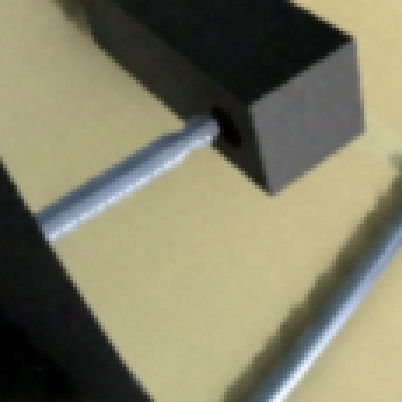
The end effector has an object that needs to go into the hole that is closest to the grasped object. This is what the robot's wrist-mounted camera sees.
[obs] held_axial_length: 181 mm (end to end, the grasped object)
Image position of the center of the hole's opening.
[225, 127]
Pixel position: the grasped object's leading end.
[212, 123]
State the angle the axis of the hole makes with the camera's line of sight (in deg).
71.1°
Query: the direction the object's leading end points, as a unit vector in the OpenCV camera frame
[0.79, -0.47, 0.39]
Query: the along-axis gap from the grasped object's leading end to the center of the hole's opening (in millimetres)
3.1 mm
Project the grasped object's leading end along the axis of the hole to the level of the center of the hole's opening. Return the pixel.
[223, 116]
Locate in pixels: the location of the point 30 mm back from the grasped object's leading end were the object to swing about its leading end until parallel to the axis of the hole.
[97, 195]
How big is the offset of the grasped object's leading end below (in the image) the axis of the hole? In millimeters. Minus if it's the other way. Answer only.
-2.3
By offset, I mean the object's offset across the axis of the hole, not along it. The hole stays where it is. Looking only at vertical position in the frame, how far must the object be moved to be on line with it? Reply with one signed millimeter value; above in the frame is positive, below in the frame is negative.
-2.3 mm
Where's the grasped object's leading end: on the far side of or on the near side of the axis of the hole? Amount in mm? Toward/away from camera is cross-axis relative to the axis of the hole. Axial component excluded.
Unclear from this view: somewhere between 7.0 mm to the near side and 3.0 mm to the far side. I'd look again from closer, or from another side.
